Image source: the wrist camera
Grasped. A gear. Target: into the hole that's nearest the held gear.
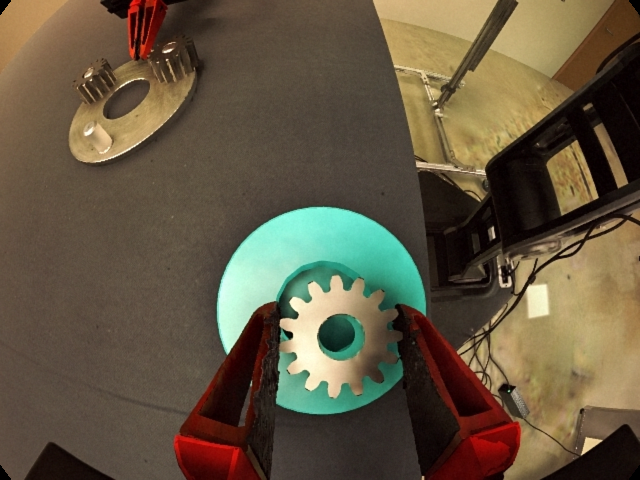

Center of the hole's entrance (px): (325, 309)
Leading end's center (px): (336, 334)
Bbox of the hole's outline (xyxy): [275, 260, 374, 358]
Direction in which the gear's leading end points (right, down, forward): [0.00, 0.31, 0.95]
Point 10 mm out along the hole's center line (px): (327, 308)
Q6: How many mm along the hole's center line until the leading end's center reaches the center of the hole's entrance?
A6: Unclear when looking along the axis: roughly 0 to 8 mm. A look from the side would settle it.
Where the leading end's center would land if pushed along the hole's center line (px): (335, 333)
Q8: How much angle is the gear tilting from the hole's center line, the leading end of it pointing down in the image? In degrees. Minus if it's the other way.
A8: 1
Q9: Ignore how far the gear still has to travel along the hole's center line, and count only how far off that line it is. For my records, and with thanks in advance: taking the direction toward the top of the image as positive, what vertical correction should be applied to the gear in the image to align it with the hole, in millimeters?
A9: +11 mm
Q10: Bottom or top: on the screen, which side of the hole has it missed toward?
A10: bottom
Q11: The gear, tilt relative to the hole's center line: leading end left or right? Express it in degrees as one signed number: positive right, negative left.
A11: 5
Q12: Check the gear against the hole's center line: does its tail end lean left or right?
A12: Left
